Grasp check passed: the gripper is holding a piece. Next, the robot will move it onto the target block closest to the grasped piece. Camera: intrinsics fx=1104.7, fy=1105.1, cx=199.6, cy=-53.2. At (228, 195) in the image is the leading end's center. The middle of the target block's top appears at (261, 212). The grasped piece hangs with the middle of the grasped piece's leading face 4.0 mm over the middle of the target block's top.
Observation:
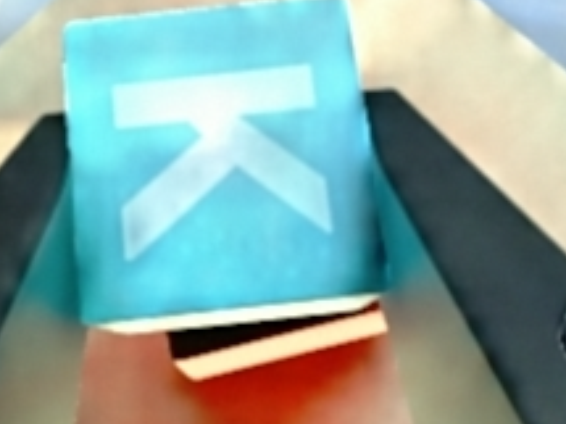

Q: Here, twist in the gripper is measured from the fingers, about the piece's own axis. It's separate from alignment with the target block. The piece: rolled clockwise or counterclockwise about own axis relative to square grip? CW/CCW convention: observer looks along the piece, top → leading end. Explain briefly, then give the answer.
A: Across its leading end, its midline runs from (110, 207) to (347, 182)
Square in the fingers, that would run from (110, 203) to (347, 186)
So it's rolled about 2° counterclockwise
=> counterclockwise
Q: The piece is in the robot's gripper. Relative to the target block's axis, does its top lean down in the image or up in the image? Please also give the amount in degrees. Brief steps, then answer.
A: Leading end at (228, 195)
30 mm back along its center line: (218, 151)
If it were straight, that would be at (214, 128)
The difference has a component of 22.5 px down in the image
At about 10.19 px/mm, that's 22.5 / 10.19 = 2.2 mm
Its top leans asin(2.2 / 30) = 4° that way, so its leading end points up in the image
=> 4° down
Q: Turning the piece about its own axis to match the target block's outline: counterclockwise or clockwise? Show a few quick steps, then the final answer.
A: Across its leading end, its midline runs from (110, 207) to (347, 182)
Matched to the target block, that would run from (112, 224) to (343, 165)
So it's rolled about 8° clockwise
=> counterclockwise
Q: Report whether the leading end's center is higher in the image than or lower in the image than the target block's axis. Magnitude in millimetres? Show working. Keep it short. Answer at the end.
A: Leading end at (228, 195), target block at (261, 212)
Gap along the axis ≈ 4.0 mm
Pushed straight on, it lands at (229, 202)
Its miss has a component of 11.1 px up in the image
Scale that way ≈ 8.11 px/mm
Offset = 11.1 / 8.11 = 1.4 mm
=> 1.4 mm higher
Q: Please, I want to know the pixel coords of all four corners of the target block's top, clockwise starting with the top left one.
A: (120, 129), (342, 73), (413, 303), (170, 366)
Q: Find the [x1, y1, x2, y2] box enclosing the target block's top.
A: [120, 73, 413, 366]
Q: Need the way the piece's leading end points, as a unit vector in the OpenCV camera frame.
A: [0.05, 0.35, 0.93]
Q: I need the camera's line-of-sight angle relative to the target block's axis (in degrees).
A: 11
